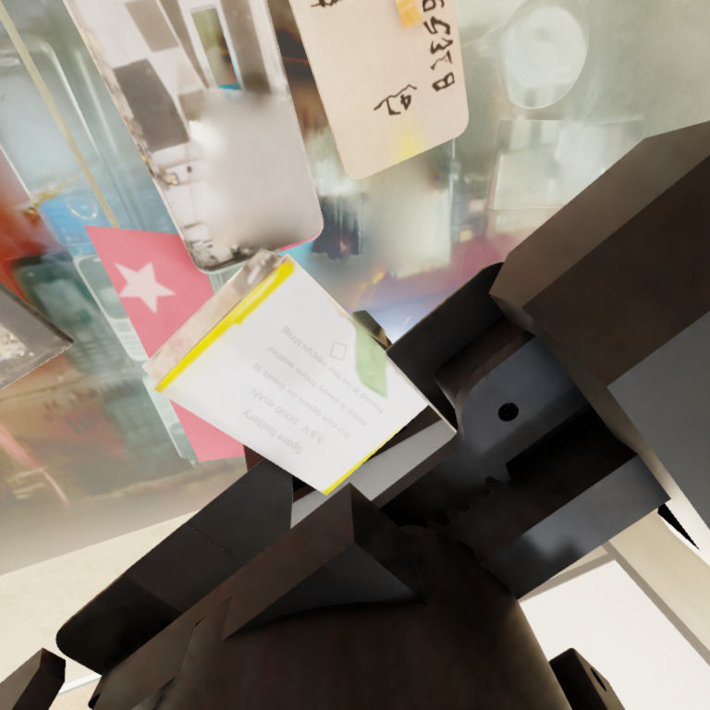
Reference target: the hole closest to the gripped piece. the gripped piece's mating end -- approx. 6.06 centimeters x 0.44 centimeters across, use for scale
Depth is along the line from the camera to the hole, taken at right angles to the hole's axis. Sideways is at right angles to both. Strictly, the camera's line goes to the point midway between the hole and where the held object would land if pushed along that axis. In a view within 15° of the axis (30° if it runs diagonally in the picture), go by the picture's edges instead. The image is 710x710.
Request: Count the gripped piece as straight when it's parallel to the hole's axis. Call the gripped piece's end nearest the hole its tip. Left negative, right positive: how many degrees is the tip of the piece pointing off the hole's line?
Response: 18°
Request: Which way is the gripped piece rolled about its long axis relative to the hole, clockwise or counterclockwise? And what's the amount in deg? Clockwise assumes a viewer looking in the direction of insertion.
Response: 1° clockwise
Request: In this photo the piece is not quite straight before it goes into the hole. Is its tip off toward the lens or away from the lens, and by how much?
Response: Toward the lens, 8°
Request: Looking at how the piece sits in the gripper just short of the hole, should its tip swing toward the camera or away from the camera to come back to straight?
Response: Its tip should swing 8° away from the camera.
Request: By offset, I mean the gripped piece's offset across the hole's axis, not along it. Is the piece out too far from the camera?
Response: No
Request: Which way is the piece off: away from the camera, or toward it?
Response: toward
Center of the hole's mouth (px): (343, 455)
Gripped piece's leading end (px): (377, 447)
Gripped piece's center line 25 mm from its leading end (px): (338, 416)
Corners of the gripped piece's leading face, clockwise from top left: (326, 487), (428, 398), (433, 404), (328, 495)
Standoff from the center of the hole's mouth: 11 mm
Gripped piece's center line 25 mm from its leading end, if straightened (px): (358, 409)
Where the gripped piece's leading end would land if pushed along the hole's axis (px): (385, 461)
